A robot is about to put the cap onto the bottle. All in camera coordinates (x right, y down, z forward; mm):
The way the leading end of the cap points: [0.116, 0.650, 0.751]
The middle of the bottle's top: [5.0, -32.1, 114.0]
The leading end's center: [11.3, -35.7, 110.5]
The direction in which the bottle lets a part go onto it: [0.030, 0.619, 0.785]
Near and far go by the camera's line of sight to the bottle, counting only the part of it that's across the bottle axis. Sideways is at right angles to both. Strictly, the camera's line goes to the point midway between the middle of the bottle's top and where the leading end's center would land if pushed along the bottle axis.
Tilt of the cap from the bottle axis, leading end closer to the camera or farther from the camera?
closer

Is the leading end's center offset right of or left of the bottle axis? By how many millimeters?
right, 6 mm

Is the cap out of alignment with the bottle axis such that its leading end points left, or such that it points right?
right

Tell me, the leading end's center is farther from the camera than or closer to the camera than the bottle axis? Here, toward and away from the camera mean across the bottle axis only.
farther
